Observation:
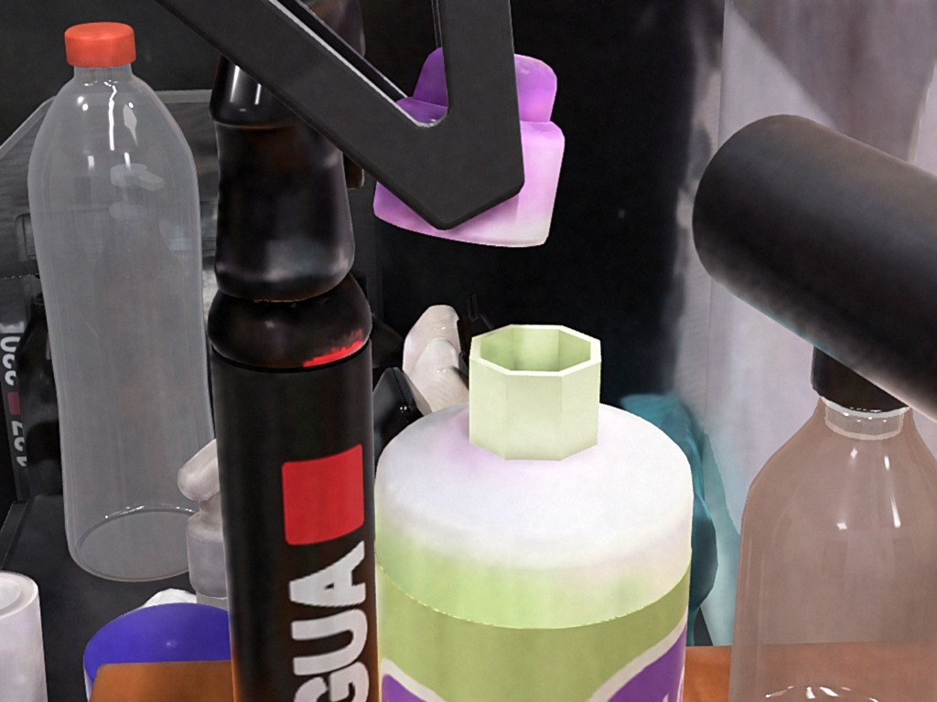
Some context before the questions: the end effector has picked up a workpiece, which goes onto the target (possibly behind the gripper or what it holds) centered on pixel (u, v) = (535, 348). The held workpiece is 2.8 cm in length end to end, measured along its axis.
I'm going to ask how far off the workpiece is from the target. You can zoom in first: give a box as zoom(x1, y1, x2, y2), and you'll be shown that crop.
zoom(220, 70, 720, 570)
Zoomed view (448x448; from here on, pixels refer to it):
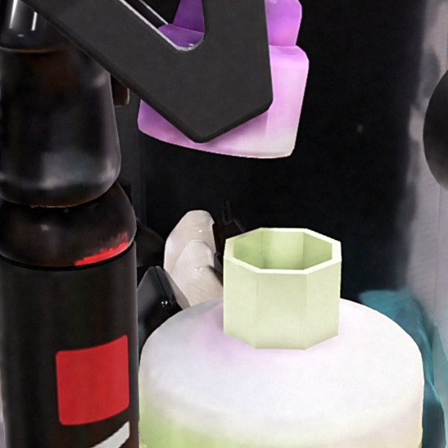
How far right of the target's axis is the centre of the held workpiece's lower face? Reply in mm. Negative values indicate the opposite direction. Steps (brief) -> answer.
Leading end at (214, 142), target at (282, 249)
Gap along the axis ≈ 20.5 mm
Pushed straight on, it lands at (215, 250)
Its miss has a component of 67.4 px left
Scale that way ≈ 5.56 px/mm
Offset = 67.4 / 5.56 = 12.1 mm
=> -12.1
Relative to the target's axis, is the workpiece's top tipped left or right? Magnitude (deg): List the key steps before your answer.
Leading end at (214, 142)
10 mm back along its center line: (224, 85)
If it were straight, that would be at (214, 86)
The difference has a component of 9.7 px right
At about 5.81 px/mm, that's 9.7 / 5.81 = 1.7 mm
Its top leans asin(1.7 / 10) = 10° that way, so its leading end points left
=> Right, 10°
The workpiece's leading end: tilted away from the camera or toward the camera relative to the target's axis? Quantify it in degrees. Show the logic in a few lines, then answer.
If it were straight, the workpiece would be seen about 71° from end-on
It's seen about 82° from end-on
Its top leans 82 - 71 = 11° away from the camera, so its leading end points toward the camera
=> Toward, 11°
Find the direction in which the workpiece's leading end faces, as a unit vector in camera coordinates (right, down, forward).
[-0.17, 0.96, 0.21]
